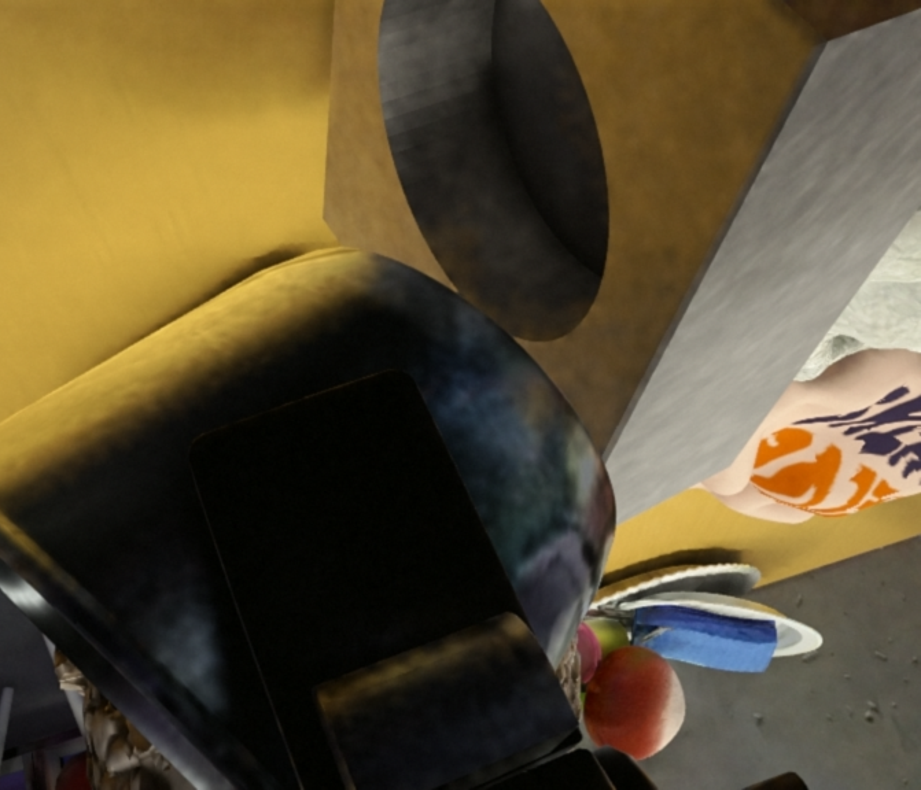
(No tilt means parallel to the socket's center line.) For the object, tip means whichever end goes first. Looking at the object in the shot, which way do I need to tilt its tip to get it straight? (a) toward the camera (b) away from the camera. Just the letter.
a
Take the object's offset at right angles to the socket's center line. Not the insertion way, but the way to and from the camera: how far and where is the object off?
27 mm too close to the camera
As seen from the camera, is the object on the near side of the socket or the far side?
near
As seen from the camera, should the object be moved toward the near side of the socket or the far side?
far
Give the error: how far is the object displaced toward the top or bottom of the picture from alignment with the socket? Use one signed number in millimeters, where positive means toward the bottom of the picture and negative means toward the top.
+35 mm
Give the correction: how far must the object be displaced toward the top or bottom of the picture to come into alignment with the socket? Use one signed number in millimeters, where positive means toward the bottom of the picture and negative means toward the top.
-35 mm
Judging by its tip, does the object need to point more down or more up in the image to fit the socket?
down
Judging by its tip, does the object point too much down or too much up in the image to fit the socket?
up
